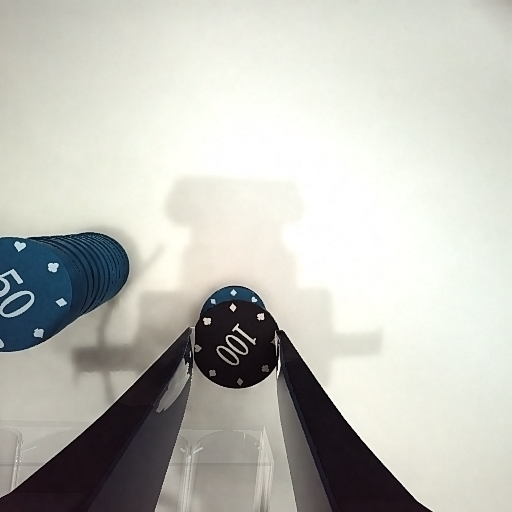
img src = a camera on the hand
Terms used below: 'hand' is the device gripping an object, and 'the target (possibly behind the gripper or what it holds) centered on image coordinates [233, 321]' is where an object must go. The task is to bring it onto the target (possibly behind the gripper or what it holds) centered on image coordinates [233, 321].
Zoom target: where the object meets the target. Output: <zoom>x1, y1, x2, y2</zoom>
<zoom>140, 200, 330, 390</zoom>
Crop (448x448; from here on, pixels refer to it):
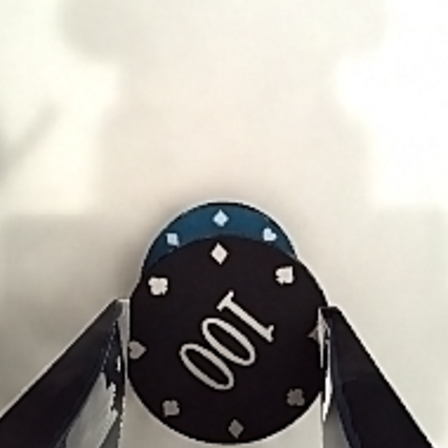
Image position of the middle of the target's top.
[221, 285]
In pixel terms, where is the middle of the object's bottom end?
[228, 335]
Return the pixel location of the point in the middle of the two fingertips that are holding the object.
[228, 330]
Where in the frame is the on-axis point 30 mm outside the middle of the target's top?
[227, 326]
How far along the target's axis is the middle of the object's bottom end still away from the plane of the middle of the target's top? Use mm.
Unclear from nearly end-on: roughly 26 to 42 mm. A side view would settle it.
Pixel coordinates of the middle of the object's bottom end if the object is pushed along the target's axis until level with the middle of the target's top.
[222, 289]
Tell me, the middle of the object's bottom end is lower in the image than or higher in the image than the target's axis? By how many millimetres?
Lower, 1.0 mm
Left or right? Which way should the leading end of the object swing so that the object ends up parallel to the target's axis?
Left
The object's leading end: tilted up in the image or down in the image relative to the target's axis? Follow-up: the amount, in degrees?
Up, 4°
